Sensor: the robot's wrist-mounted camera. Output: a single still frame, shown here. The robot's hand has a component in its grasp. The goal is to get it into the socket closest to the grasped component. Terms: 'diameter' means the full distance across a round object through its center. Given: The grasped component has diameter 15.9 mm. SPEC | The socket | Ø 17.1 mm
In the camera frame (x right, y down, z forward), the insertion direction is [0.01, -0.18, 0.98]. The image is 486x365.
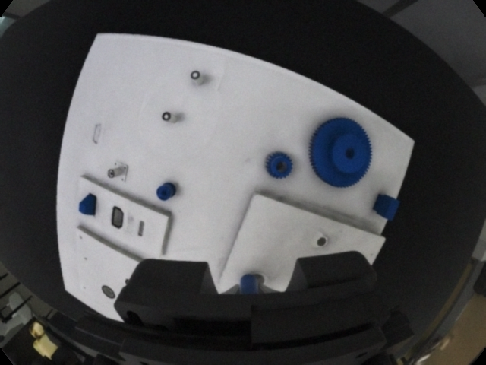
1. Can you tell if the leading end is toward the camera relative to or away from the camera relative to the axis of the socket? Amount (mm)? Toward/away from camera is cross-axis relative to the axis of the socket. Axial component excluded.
toward, 3 mm
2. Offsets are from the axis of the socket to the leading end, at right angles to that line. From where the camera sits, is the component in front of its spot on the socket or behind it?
in front
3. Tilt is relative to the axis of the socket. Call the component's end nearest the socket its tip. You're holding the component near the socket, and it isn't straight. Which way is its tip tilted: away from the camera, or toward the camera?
away
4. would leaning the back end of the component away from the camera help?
yes
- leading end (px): (248,281)
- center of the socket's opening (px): (255,280)
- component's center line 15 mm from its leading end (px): (248,288)
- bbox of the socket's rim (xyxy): [246, 273, 264, 287]
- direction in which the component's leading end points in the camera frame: [0.01, 0.06, 1.00]
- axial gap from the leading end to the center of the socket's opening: 4 mm
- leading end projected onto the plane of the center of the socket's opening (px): (248,278)
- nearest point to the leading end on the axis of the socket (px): (255,283)
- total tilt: 14°
